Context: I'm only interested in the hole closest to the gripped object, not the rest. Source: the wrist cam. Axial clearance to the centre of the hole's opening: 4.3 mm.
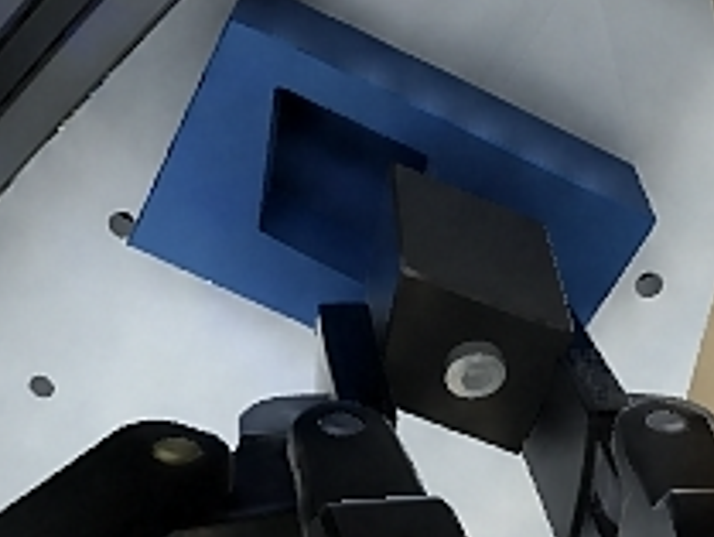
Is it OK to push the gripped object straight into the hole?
No. Swing the gripped object's back end 4.8 degrees left and 9.9 degrees toward the camera, pivoting on its leading end. Move the gripped object 16.5 mm left and 7.0 mm toward the camera. Then guide it straight in.
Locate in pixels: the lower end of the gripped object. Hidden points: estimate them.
(448, 257)
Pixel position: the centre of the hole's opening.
(342, 199)
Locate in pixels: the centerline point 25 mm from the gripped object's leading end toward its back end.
(466, 372)
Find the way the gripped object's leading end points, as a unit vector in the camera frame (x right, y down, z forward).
[0.03, -0.56, 0.83]
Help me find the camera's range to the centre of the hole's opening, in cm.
17.2 cm
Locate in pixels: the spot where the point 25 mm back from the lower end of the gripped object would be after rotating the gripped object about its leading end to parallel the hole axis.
(453, 347)
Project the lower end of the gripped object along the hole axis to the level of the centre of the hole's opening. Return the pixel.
(447, 243)
